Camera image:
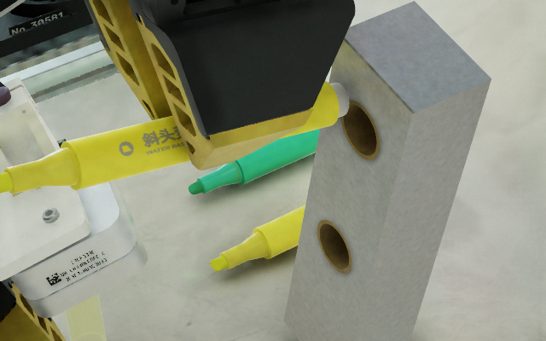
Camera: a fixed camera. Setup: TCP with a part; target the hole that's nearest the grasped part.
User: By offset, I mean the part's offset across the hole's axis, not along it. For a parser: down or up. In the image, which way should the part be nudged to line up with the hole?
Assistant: down
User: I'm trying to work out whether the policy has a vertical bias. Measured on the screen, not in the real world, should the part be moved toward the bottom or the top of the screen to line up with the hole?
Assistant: Bottom
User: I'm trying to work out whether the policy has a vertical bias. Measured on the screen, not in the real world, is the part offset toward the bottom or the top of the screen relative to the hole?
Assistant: Top
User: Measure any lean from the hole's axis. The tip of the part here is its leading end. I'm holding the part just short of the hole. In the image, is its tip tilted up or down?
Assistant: Down
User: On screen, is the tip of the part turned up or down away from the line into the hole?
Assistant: down
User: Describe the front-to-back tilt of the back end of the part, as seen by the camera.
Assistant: Leaning toward the camera
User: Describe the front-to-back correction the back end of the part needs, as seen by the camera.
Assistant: Leaning away from the camera
